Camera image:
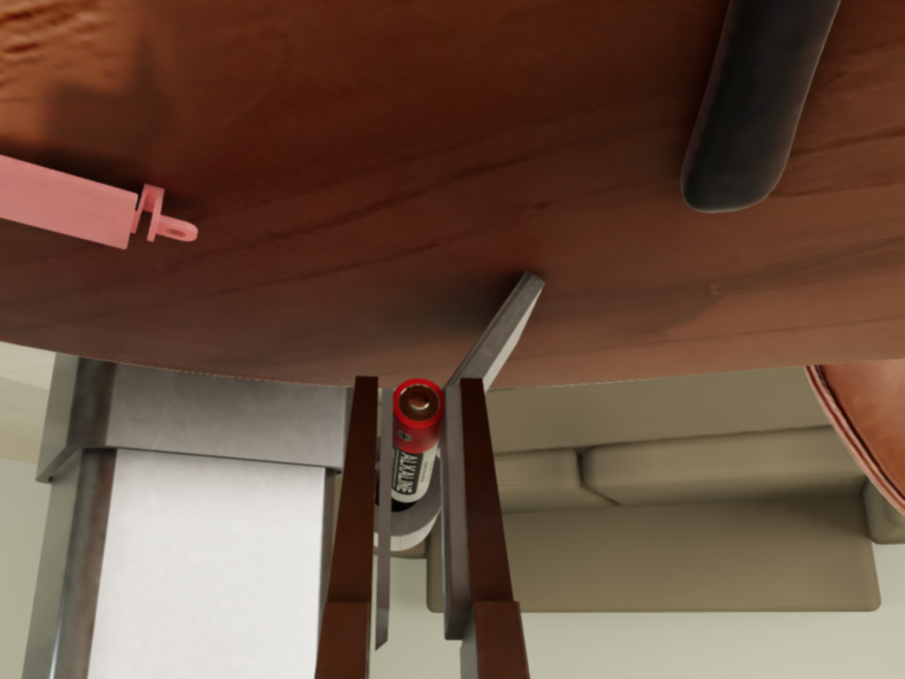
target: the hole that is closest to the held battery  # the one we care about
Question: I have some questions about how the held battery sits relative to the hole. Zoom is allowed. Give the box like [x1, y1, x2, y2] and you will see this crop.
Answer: [330, 420, 450, 540]
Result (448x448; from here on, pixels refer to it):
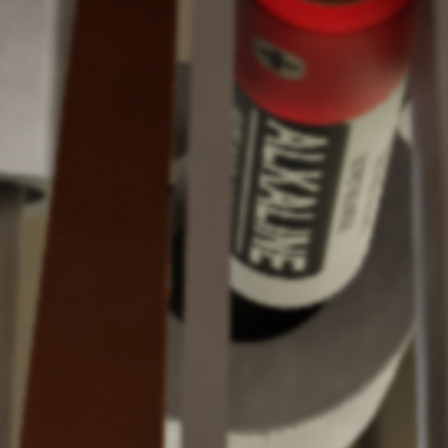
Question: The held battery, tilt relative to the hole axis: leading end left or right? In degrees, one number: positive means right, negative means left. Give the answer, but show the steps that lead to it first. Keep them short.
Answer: Leading end at [286, 230]
30 mm back along its center line: [316, 40]
If it were straight, that would be at [293, 144]
The difference has a component of 21.3 px right
At about 18.97 px/mm, that's 21.3 / 18.97 = 1.1 mm
Its rear end leans asin(1.1 / 30) = 2° that way, so its leading end points left
Answer: -2
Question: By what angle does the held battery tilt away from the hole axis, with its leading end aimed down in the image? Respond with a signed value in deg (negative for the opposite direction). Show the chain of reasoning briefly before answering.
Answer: Leading end at [286, 230]
30 mm back along its center line: [316, 40]
If it were straight, that would be at [293, 144]
The difference has a component of 106.4 px up in the image
At about 18.76 px/mm, that's 106.4 / 18.76 = 5.7 mm
Its rear end leans asin(5.7 / 30) = 11° that way, so its leading end points down in the image
Answer: 11
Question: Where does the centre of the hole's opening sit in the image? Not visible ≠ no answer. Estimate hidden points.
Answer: [245, 237]
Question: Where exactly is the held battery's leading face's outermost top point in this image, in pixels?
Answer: [287, 151]
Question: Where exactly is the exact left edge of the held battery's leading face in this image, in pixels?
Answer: [203, 228]
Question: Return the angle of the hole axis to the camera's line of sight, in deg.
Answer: 8°
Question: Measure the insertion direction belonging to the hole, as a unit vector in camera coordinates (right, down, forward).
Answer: [-0.07, 0.32, 0.95]
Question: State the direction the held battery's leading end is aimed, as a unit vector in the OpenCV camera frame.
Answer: [-0.10, 0.49, 0.87]
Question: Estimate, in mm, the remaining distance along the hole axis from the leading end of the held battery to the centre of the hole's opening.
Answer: Can't tell exactly from nearly end-on: probably 0 to 11 mm. A look from the side would settle it.
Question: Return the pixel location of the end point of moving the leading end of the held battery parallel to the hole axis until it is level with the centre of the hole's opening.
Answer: [285, 239]
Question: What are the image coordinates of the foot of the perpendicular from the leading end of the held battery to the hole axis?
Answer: [244, 228]
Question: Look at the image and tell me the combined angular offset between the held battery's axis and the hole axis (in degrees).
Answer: 11°
